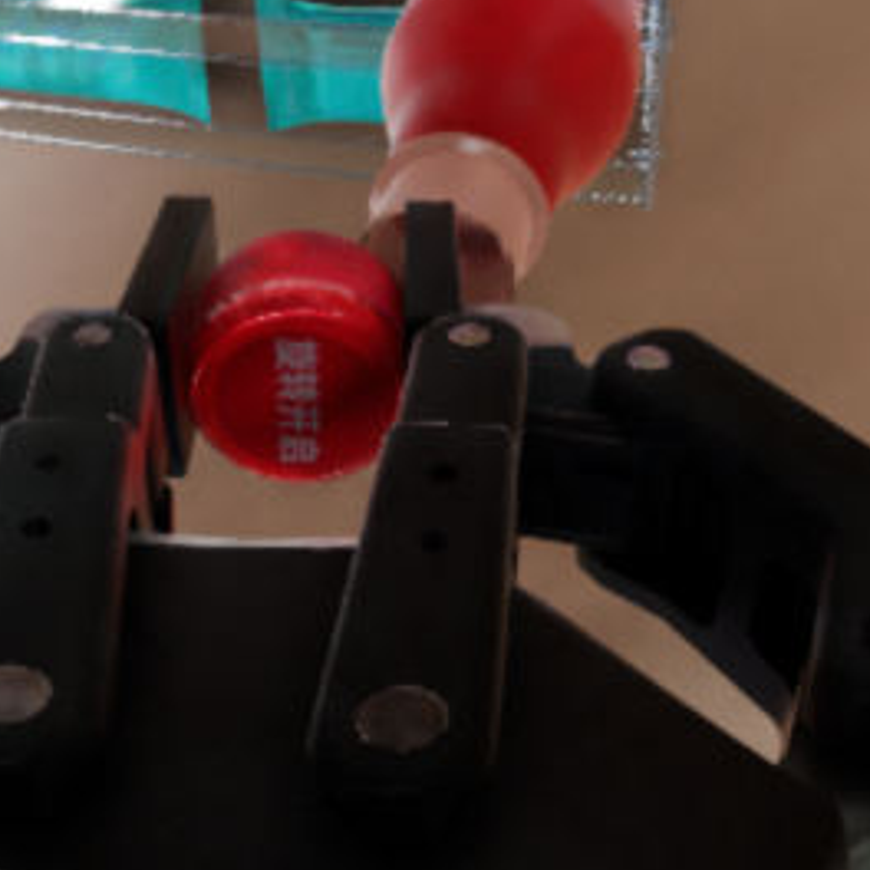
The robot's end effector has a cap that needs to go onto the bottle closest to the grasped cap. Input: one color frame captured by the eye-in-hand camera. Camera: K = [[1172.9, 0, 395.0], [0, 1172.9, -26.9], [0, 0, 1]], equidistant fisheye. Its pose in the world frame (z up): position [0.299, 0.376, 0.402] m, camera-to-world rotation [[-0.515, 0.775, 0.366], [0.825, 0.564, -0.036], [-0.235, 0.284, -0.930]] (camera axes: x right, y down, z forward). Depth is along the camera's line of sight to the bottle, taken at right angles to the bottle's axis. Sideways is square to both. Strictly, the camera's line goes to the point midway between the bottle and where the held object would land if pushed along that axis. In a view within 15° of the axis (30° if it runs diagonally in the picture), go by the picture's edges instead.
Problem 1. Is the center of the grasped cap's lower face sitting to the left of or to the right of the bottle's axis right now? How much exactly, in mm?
left, 13.3 mm

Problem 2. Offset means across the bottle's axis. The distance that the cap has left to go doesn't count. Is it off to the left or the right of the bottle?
left

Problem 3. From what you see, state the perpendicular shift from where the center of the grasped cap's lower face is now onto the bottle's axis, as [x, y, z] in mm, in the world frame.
[-5.5, 12.5, 0.0]

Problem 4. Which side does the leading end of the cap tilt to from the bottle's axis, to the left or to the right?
left

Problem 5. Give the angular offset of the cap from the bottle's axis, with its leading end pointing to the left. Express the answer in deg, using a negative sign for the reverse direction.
+12

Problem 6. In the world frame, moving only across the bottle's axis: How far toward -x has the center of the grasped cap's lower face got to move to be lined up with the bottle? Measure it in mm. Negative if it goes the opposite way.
+5.5

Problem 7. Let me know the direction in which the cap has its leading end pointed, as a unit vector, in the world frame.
[0.19, -0.18, -0.96]

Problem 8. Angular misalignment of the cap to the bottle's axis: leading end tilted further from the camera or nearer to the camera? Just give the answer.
further

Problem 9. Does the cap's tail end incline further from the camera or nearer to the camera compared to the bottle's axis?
nearer

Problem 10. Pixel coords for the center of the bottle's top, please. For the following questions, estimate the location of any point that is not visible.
(434, 274)

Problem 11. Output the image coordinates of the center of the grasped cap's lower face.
(305, 321)

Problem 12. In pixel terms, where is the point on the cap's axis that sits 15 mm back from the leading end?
(299, 383)

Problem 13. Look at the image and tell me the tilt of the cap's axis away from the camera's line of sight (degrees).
30°

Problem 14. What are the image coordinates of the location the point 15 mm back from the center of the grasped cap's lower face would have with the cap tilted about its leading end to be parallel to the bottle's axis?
(268, 386)

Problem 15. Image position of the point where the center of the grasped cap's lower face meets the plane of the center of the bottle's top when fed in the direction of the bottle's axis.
(344, 251)

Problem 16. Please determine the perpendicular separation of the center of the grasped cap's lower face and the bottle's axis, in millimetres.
13.6 mm
